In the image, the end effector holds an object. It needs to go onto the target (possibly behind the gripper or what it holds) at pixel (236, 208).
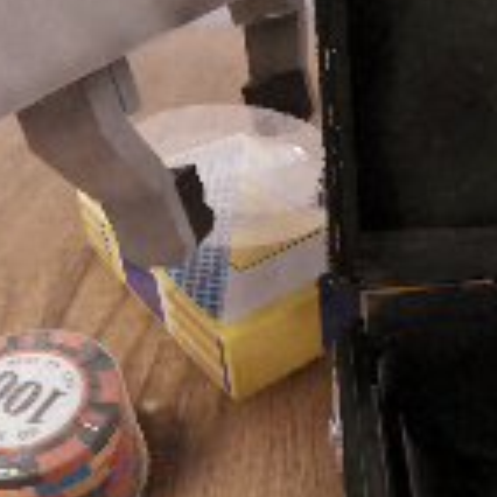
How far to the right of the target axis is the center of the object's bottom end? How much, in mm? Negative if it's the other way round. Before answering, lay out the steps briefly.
Bottom at (229, 182), target at (236, 208)
Gap along the axis ≈ 8.4 mm
Pushed straight on, it lands at (233, 208)
Its miss has a component of 3.0 px to the left
Scale that way ≈ 3.54 px/mm
Offset = 3.0 / 3.54 = 0.8 mm
=> -0.8

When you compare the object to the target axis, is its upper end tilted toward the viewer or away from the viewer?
toward
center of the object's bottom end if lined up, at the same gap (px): (232, 181)
